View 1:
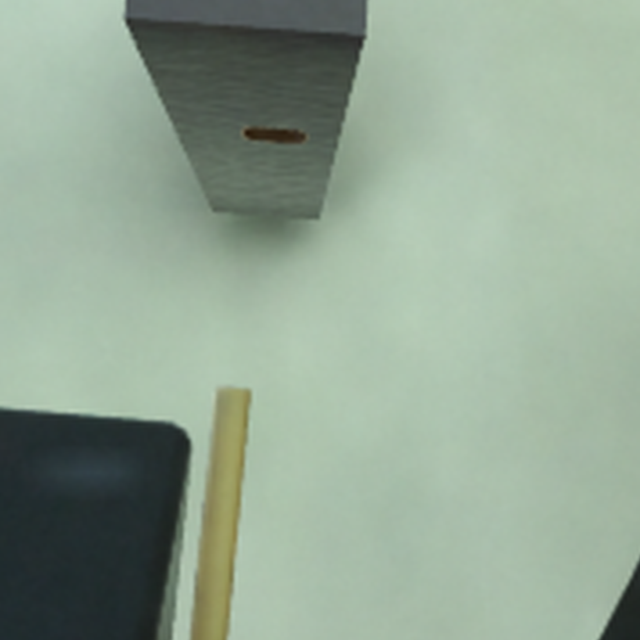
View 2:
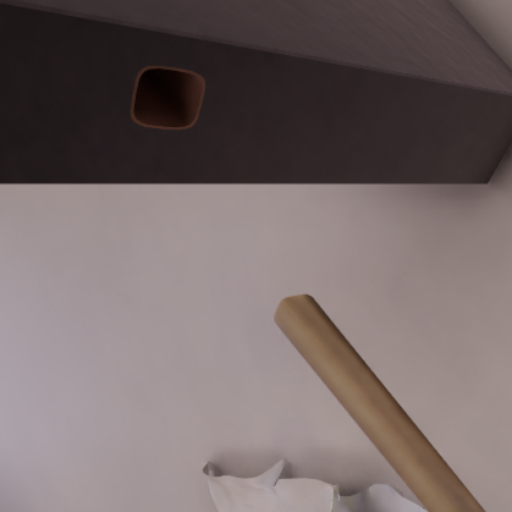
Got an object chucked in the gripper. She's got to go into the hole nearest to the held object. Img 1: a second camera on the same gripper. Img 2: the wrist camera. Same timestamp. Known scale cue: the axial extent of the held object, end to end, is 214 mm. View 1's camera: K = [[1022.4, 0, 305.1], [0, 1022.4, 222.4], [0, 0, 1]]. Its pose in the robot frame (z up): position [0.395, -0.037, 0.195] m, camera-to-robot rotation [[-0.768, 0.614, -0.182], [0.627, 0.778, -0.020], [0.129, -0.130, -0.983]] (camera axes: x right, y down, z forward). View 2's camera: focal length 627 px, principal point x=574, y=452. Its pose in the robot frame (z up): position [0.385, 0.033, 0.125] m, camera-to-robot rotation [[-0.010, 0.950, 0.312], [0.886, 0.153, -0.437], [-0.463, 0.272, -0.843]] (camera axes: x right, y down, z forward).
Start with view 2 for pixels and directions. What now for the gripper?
Shift the object 4.1 mm right. Then slide it straight in.
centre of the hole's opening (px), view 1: x=274, y=135
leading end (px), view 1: x=233, y=387
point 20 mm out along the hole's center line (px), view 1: x=262, y=296
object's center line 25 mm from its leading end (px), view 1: x=211, y=609
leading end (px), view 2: x=291, y=307
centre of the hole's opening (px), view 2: x=168, y=99
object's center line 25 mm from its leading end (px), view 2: x=427, y=475
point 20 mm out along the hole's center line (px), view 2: x=266, y=219
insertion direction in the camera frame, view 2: [-0.64, -0.76, 0.10]
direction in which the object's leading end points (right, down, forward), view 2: [-0.64, -0.77, 0.07]
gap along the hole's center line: 30.9 mm
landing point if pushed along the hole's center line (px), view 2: x=138, y=115
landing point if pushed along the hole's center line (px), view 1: x=253, y=128

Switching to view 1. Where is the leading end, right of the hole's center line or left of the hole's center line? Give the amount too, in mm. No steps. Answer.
left, 2.7 mm

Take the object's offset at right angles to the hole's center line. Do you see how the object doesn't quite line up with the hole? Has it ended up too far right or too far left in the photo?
It's ended up too far left.

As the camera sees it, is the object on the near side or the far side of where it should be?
the near side

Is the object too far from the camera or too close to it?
Too close to the camera, by 3.1 mm.
